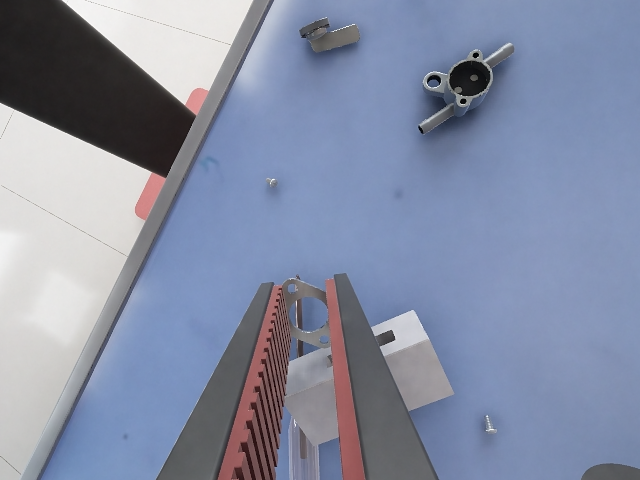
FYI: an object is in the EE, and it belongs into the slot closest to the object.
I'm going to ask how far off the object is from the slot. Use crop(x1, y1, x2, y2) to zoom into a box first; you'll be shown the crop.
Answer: crop(230, 250, 420, 440)
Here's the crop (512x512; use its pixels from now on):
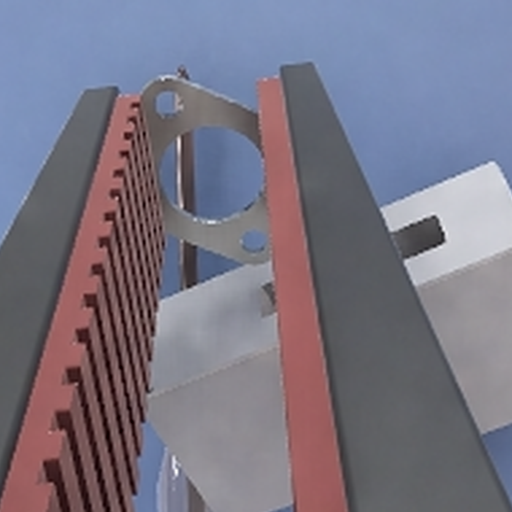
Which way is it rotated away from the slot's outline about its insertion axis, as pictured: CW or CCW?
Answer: CCW
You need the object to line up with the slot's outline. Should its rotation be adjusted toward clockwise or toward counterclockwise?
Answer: It should be adjusted toward clockwise.
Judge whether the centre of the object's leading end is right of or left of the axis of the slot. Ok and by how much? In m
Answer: left, 0.009 m
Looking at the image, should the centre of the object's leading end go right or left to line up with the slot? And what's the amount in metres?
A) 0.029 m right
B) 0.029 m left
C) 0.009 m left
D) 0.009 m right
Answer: D
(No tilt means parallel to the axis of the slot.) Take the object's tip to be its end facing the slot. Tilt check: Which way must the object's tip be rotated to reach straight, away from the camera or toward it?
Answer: The tip must be rotated 3° away from the camera.
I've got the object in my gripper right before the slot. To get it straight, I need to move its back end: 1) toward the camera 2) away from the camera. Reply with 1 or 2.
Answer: 1
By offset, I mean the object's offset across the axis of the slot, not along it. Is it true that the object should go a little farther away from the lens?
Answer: No
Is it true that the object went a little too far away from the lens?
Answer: Yes
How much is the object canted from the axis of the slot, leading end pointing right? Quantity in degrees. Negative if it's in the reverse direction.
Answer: 1
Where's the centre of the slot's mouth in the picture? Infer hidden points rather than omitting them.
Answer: [349, 265]
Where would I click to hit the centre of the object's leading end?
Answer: [267, 260]
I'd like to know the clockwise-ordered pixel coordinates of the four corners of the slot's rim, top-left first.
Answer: [259, 286], [436, 213], [447, 242], [261, 318]
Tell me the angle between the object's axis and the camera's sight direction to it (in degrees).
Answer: 59°
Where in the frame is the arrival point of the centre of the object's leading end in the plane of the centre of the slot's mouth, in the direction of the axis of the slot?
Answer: [276, 276]
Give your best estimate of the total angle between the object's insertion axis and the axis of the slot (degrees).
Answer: 4°
